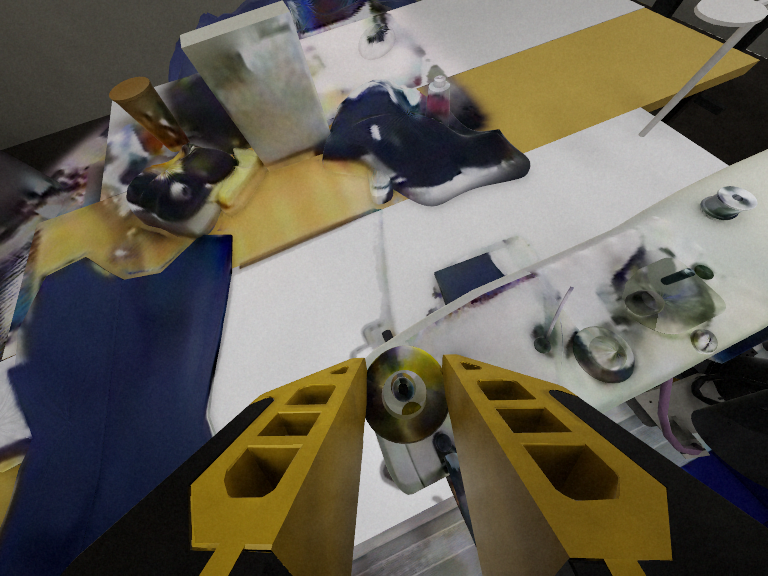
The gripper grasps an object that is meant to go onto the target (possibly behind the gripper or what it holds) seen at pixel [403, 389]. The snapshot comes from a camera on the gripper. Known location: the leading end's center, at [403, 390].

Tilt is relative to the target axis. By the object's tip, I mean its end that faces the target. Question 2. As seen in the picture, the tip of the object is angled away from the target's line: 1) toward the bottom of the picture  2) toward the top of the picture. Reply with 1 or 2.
2
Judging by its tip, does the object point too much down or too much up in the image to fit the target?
up
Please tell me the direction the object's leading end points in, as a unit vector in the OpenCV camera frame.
[0.09, 0.19, 0.98]
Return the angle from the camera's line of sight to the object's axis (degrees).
13°
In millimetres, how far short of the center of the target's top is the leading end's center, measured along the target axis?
Unclear from nearly end-on: roughly 12 to 26 mm. A look from the side would settle it.
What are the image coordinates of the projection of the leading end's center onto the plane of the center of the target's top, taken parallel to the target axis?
[403, 388]
